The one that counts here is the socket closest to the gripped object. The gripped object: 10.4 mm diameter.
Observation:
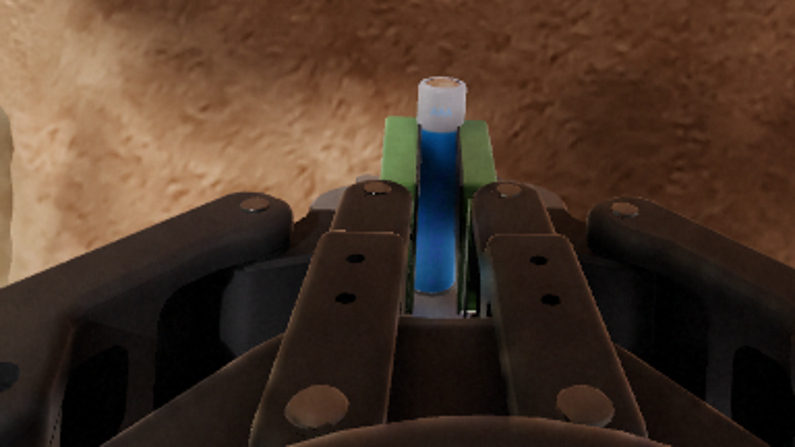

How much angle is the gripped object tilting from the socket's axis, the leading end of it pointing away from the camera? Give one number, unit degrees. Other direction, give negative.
0
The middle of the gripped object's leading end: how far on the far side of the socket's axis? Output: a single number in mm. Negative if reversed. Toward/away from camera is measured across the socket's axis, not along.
-3.1
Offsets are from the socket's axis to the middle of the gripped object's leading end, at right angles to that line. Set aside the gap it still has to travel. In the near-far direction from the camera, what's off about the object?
It's too near the camera.
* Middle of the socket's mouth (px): (431, 283)
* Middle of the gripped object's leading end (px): (430, 286)
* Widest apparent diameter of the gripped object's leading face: 47 px
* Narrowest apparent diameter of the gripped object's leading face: 25 px
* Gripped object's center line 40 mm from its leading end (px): (441, 102)
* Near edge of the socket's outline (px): (429, 296)
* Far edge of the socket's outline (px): (432, 269)
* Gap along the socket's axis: 1.0 mm
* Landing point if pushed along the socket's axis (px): (430, 290)
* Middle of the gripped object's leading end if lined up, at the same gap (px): (431, 278)
